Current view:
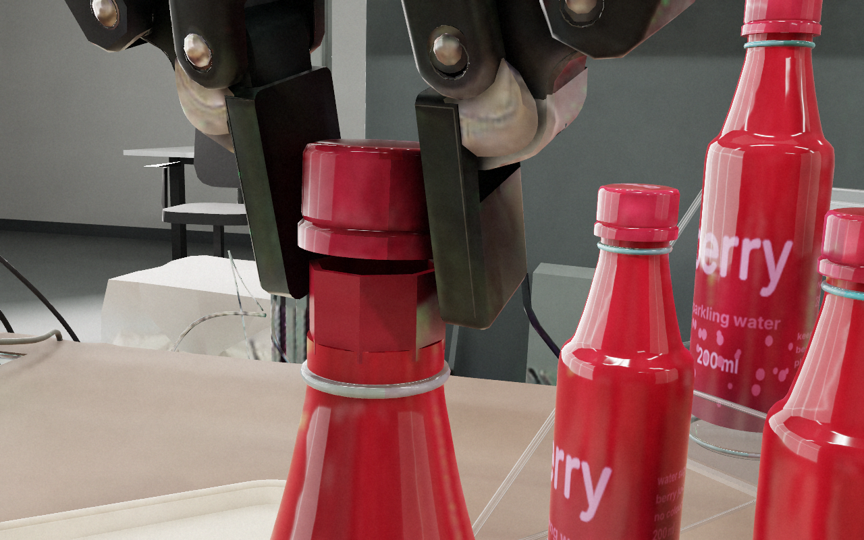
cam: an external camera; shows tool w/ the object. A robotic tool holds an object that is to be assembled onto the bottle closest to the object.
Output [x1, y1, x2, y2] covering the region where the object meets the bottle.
[260, 90, 510, 340]
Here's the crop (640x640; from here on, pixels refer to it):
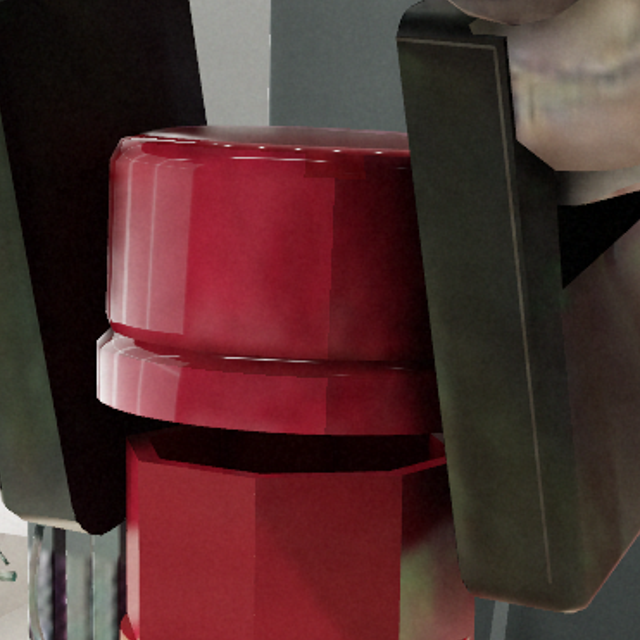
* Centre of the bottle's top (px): (300, 445)
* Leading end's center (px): (314, 399)
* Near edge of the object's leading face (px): (315, 434)
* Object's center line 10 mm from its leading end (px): (320, 251)
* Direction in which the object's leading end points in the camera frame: [-0.04, 0.98, 0.17]
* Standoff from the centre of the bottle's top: 3 mm
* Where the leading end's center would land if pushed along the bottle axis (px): (314, 441)
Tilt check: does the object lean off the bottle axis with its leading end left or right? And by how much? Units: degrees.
1° left
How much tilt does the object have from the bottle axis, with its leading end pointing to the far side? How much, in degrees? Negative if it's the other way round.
0
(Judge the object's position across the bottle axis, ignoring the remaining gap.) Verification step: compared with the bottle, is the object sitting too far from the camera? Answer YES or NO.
YES
